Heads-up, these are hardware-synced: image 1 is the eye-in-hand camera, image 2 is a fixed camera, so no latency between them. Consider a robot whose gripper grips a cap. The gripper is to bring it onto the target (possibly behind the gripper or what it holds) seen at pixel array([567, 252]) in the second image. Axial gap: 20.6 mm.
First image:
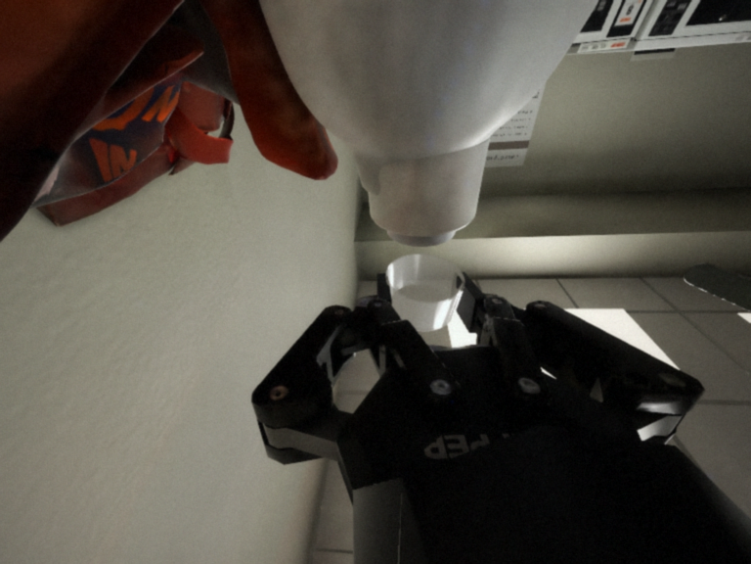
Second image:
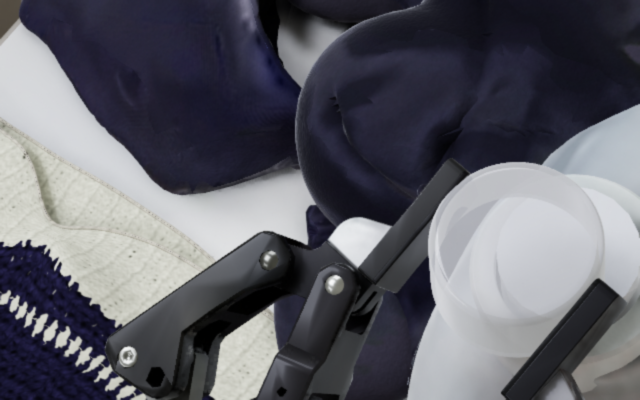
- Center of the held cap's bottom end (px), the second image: [517, 273]
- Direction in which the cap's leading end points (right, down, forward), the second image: [0.14, 0.36, 0.92]
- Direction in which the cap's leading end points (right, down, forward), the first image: [0.00, -0.76, -0.65]
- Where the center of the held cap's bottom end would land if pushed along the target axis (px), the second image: [523, 298]
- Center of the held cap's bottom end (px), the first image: [424, 275]
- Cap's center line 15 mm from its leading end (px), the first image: [421, 293]
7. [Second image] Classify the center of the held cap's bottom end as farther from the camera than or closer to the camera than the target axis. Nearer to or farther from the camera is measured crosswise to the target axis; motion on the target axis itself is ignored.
Closer
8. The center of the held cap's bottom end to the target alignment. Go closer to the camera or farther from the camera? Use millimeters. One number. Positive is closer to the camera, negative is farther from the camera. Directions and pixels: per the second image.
-11.1
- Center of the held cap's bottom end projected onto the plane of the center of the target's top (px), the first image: [426, 245]
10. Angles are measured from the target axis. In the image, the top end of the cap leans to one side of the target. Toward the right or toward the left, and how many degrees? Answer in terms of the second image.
Toward the right, 3°
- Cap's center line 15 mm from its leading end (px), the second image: [516, 255]
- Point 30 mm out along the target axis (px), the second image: [562, 212]
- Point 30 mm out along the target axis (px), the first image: [418, 269]
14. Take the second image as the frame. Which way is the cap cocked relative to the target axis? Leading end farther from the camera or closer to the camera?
Farther
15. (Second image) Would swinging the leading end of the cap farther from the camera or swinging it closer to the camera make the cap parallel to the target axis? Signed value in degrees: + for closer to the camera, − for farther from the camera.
2
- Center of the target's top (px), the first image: [420, 229]
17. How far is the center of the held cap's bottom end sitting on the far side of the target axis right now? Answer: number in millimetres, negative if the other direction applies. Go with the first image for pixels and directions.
-17.9
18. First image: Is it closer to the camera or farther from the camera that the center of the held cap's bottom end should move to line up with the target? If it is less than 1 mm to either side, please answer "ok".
Farther
